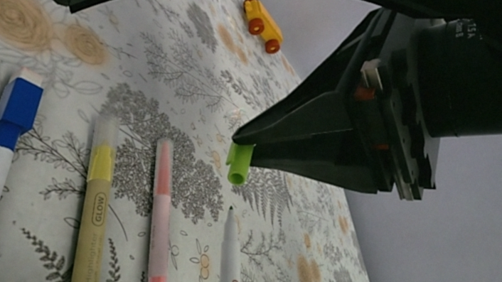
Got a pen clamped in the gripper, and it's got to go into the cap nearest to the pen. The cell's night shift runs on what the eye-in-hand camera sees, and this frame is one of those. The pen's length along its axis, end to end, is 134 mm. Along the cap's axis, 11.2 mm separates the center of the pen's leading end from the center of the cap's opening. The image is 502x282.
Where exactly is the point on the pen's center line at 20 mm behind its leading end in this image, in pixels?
[230, 237]
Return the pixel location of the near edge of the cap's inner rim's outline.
[237, 173]
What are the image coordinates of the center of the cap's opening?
[236, 178]
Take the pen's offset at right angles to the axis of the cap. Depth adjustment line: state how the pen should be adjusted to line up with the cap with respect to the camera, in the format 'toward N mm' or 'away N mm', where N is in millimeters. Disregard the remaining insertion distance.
toward 11.3 mm
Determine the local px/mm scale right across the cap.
1.7
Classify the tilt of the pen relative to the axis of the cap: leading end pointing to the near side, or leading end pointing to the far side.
near side
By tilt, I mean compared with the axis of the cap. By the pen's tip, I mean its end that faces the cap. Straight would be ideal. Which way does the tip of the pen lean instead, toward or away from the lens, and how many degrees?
Toward the lens, 8°
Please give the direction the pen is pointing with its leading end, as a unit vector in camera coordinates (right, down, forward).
[0.04, -0.71, 0.70]
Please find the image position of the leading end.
[231, 205]
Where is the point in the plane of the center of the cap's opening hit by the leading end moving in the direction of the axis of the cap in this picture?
[234, 192]
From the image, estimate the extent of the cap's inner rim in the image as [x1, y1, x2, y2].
[229, 173, 243, 183]
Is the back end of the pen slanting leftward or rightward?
It slants rightward.
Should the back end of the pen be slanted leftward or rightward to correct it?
It should be slanted leftward.
